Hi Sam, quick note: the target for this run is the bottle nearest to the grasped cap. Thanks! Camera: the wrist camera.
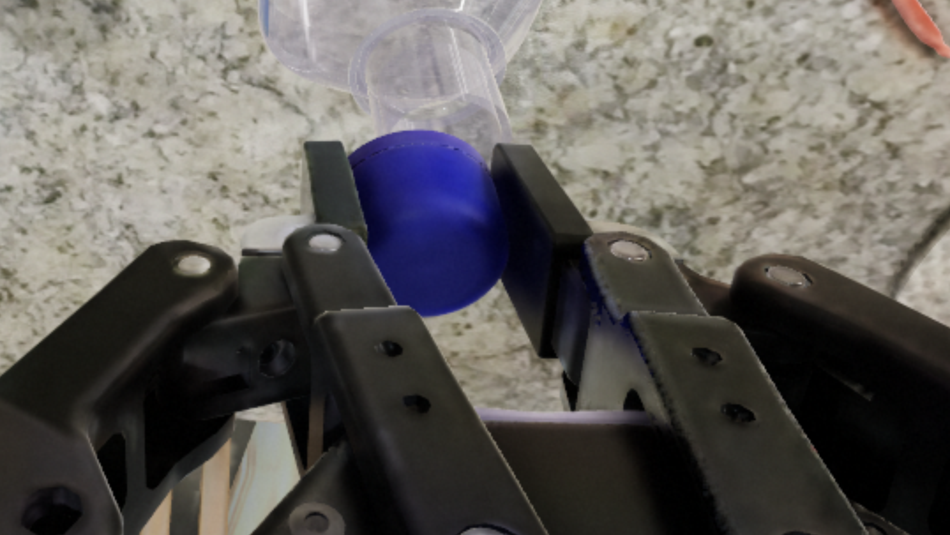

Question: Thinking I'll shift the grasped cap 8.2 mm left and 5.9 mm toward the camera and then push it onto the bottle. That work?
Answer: Not yet. That move goes the wrong way. Swing the grasped cap's back end 5° away from the camera, pivoting on its leading end. Shift the grasped cap 8.2 mm right and 5.9 mm toward the camera. Then push it straight on.

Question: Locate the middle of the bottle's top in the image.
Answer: [443, 142]

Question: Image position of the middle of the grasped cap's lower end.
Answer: [409, 191]

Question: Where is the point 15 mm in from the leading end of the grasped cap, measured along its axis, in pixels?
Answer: [422, 248]

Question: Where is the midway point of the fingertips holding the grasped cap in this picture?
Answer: [410, 188]

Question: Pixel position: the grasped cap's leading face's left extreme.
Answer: [331, 207]

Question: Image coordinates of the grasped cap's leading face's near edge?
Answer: [395, 130]

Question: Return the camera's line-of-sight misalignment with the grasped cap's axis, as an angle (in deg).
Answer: 43

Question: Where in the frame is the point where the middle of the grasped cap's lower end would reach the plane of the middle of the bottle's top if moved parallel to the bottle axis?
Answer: [405, 172]
